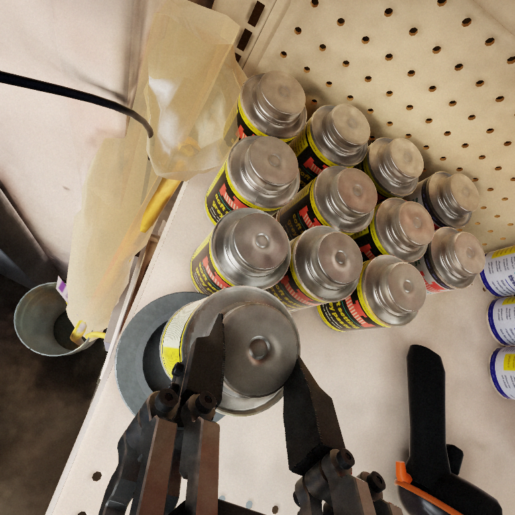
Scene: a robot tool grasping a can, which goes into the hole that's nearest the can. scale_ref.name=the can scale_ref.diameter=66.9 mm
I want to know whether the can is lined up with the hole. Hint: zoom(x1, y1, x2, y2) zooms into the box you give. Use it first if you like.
zoom(90, 230, 290, 430)
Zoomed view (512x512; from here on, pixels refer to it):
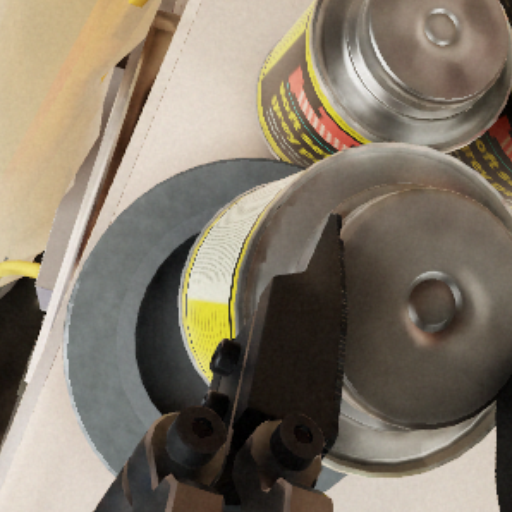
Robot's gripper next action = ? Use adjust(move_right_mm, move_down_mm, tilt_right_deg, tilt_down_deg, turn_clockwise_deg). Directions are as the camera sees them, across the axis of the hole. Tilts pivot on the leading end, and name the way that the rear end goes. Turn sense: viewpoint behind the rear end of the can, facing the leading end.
adjust(-7.3, 9.6, -1, -2, 0)
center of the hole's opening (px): (252, 329)
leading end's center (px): (297, 296)
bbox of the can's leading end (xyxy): [178, 180, 404, 419]
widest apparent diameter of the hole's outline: 238 px
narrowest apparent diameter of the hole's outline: 219 px
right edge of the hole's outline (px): (358, 329)
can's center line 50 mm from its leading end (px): (352, 299)
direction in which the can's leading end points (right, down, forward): [-0.40, 0.21, 0.89]
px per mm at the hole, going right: 3.2
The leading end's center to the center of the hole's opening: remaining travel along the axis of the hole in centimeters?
Can't tell exactly when looking along the axis: roughly 1.3 to 4.3 cm. A look from the side would settle it.
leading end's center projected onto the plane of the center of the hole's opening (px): (277, 297)
